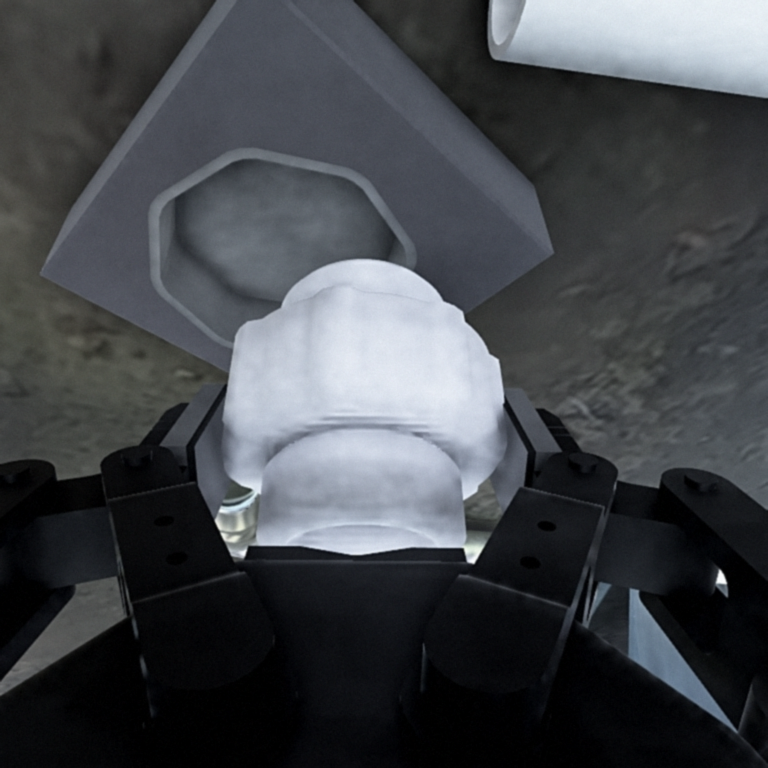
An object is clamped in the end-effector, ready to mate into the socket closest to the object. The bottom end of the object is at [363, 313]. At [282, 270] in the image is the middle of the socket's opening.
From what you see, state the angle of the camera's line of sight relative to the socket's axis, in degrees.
41 degrees

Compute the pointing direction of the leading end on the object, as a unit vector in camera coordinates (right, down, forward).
[-0.01, -0.82, 0.57]

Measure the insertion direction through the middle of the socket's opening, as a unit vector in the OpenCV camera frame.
[-0.02, -0.77, 0.63]

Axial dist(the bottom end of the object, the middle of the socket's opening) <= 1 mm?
No

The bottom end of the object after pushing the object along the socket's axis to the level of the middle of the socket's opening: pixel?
[363, 270]

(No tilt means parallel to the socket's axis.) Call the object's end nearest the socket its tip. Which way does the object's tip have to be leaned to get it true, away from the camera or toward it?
Away

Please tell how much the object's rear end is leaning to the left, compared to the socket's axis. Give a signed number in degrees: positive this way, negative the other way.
0

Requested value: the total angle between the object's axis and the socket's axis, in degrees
5 degrees
